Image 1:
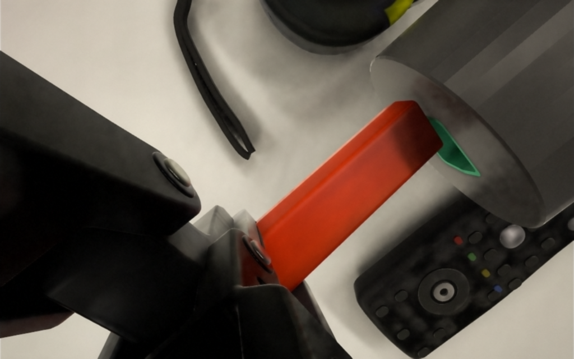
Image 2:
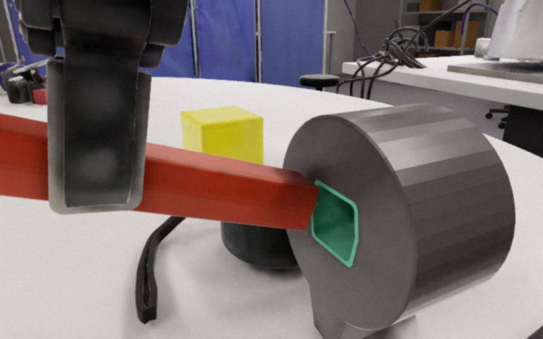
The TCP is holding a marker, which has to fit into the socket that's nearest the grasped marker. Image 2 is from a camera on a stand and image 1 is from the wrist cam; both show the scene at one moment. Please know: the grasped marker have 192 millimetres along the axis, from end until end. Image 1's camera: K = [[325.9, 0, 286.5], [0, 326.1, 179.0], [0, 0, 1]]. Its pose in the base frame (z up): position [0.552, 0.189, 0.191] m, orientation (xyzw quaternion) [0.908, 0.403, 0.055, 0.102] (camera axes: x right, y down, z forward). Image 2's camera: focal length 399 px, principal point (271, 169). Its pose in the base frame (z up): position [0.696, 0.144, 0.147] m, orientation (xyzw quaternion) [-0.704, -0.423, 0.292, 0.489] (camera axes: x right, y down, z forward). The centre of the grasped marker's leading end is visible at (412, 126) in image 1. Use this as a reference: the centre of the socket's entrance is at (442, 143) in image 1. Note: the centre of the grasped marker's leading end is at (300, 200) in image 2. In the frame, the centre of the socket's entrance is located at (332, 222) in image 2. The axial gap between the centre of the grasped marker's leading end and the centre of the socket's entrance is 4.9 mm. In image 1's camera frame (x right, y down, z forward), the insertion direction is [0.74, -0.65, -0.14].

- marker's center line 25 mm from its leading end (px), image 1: (358, 175)
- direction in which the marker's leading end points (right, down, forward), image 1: [0.74, -0.64, 0.19]
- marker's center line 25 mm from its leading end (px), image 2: (238, 190)
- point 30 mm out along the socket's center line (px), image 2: (253, 243)
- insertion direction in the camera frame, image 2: [0.88, -0.16, 0.44]
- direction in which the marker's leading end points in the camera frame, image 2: [0.86, 0.17, 0.47]
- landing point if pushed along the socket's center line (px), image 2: (312, 197)
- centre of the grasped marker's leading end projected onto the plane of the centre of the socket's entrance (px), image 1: (424, 115)
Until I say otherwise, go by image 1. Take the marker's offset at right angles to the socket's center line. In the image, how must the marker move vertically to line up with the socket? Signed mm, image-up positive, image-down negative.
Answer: -10.6 mm
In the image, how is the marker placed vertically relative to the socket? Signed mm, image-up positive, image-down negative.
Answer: +10.6 mm
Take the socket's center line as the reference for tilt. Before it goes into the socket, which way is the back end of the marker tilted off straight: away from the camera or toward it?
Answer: The back end is tilted 19° toward the camera.
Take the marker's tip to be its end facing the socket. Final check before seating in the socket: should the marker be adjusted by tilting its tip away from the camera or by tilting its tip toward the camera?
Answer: It should be adjusted by tilting its tip 19° toward the camera.
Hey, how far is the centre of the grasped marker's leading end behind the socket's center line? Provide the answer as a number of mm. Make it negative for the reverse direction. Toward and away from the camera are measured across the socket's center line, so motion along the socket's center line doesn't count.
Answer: -8.3
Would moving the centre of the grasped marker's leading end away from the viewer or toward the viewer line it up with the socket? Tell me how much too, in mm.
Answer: away, 8.3 mm
